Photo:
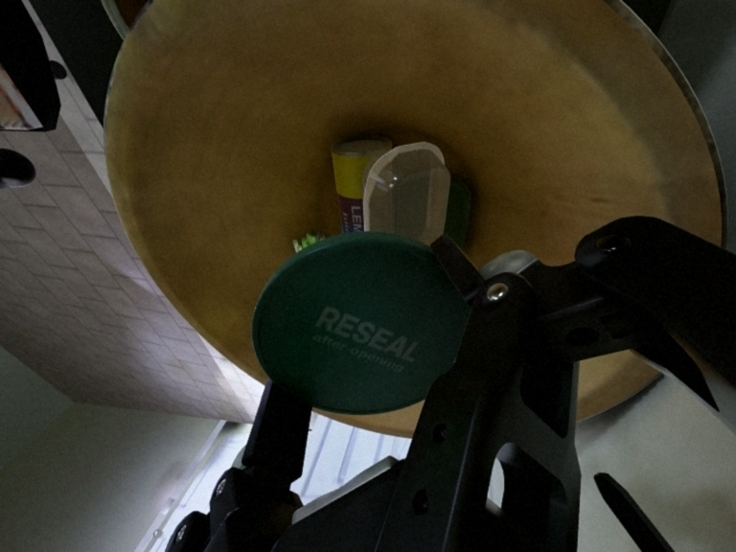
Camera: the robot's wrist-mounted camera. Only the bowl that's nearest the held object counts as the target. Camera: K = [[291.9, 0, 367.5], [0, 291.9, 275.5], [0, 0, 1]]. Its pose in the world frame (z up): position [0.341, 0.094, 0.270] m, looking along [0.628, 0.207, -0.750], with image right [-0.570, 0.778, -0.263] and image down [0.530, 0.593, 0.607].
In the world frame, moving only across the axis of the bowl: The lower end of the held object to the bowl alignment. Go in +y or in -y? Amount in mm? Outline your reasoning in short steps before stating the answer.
Move right ≈ -9.1 mm, along [-0.35, 0.94, 0.00]
Move away from the camera ≈ 36.1 mm, along [0.94, 0.35, 0.00]
y: -9.1 × 0.94 + 36.1 × 0.35 = 4.1 mm
=> +y, 4.1 mm
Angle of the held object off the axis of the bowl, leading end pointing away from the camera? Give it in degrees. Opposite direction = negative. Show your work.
Leading end at (366, 331)
10 mm back along its center line: (367, 348)
If it were straight, that would be at (359, 351)
The difference has a component of 3.8 px toward the camera
At about 1.55 px/mm, that's 3.8 / 1.55 = 2.5 mm
Its rear end leans asin(2.5 / 10) = 14° that way, so its leading end points away from the camera
=> 14
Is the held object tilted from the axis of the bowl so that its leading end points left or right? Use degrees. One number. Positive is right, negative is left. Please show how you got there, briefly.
Leading end at (366, 331)
10 mm back along its center line: (367, 348)
If it were straight, that would be at (359, 351)
The difference has a component of 6.8 px right
At about 2.62 px/mm, that's 6.8 / 2.62 = 2.6 mm
Its rear end leans asin(2.6 / 10) = 15° that way, so its leading end points left
=> -15
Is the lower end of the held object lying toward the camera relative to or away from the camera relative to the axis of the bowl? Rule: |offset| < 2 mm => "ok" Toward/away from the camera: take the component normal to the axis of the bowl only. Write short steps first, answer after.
Leading end at (366, 331), bowl at (356, 307)
Gap along the axis ≈ 43.1 mm
Pushed straight in, it lands at (388, 269)
Its miss has a component of 46.6 px toward the camera
Scale that way ≈ 1.29 px/mm
Offset = 46.6 / 1.29 = 36.1 mm
=> toward
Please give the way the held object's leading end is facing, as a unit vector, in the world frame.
[0.32, -0.16, -0.93]
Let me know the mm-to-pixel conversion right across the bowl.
1.7
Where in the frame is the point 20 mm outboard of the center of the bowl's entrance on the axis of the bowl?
(345, 332)
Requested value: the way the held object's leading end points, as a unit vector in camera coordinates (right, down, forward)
[-0.06, -0.49, 0.87]
